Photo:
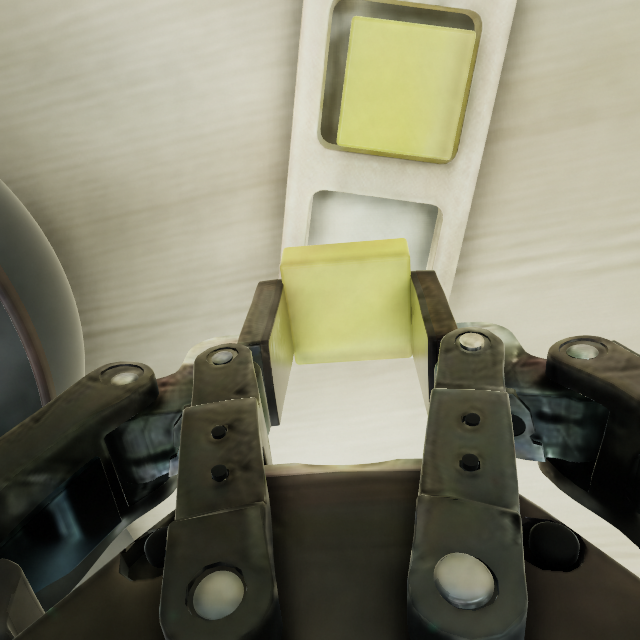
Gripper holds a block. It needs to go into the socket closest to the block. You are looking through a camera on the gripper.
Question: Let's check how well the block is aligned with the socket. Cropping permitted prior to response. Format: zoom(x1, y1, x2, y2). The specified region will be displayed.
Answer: zoom(200, 50, 560, 410)
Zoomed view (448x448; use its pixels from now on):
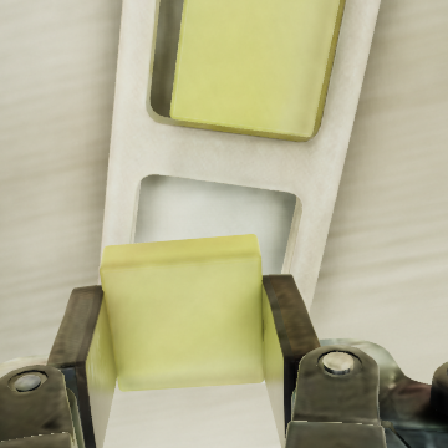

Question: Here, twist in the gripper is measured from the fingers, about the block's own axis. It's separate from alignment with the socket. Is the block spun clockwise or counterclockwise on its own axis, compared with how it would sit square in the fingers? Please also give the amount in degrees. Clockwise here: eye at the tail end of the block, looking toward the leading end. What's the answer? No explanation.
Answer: 1 deg counterclockwise

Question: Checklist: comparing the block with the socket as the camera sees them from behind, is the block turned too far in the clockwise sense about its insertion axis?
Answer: No

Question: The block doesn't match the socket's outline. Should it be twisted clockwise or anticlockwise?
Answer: clockwise

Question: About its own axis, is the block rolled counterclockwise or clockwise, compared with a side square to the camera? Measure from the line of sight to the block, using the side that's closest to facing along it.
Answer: counterclockwise

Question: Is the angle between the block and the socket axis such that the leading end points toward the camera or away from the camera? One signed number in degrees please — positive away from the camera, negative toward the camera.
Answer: -10

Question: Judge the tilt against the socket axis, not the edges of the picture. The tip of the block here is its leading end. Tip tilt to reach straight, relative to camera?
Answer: 10° away from the camera.

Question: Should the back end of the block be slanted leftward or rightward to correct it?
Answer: It should be slanted leftward.

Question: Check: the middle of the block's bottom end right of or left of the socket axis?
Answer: left

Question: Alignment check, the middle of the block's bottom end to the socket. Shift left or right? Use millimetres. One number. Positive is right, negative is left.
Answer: 4.9

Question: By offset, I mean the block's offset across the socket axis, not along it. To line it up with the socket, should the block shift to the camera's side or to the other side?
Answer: the camera's side
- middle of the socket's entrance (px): (208, 262)
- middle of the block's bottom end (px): (185, 302)
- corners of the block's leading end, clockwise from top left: (102, 243), (257, 231), (260, 356), (121, 365)
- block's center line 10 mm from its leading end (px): (185, 327)
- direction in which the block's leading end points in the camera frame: [0.04, -0.56, 0.83]
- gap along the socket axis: 20.2 mm
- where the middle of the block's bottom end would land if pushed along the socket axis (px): (188, 273)
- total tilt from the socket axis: 11 deg
